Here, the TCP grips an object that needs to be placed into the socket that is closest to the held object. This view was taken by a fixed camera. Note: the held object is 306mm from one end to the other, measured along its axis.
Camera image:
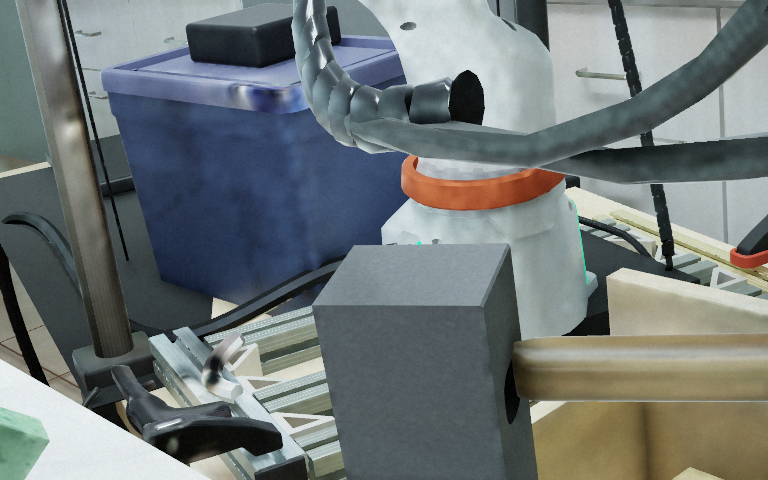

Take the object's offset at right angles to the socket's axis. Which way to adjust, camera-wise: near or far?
Near.
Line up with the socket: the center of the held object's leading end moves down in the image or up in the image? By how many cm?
Down, 0.46 cm
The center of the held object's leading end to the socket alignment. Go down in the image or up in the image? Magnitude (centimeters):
Down, 0.46 cm
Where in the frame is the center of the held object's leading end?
x=516, y=369
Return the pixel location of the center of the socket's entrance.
x=513, y=389
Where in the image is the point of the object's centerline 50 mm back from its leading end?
x=739, y=368
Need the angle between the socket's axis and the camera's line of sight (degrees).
77.5 degrees
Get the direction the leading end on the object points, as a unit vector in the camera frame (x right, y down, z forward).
[-0.95, 0.04, 0.32]
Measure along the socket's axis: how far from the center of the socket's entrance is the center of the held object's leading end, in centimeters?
0.03 cm
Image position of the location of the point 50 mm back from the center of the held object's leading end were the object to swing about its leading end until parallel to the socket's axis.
x=739, y=374
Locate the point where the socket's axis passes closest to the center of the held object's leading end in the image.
x=514, y=389
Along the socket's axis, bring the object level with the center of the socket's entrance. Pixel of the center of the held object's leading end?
x=515, y=369
